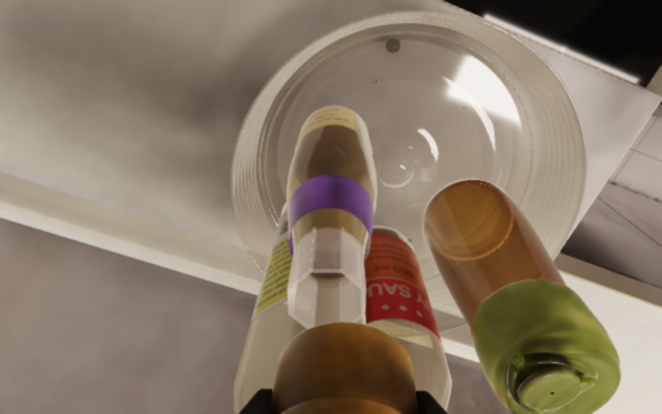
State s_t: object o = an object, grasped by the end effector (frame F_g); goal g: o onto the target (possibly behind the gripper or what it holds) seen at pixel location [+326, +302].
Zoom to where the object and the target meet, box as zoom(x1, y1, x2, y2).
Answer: zoom(220, 134, 500, 414)
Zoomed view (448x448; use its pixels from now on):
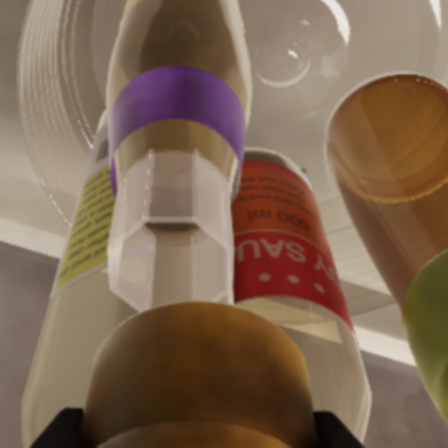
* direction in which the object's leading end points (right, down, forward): [0.04, -0.51, 0.86]
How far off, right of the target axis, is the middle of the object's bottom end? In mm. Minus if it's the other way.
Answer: 6
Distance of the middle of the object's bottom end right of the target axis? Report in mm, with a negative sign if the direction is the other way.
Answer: 6
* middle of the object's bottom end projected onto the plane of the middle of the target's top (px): x=198, y=237
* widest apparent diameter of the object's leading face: 215 px
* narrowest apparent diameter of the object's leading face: 144 px
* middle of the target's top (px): x=170, y=269
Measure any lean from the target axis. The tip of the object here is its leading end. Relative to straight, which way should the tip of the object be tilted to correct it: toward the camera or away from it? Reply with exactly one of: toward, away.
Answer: away
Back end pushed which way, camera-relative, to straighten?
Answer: Toward the camera.
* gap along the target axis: 38 mm
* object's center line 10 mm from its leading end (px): x=198, y=432
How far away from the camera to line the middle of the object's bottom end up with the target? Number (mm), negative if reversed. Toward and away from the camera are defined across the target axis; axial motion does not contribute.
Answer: 8
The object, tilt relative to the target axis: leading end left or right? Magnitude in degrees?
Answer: 1° right
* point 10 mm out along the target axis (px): x=169, y=300
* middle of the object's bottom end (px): x=199, y=376
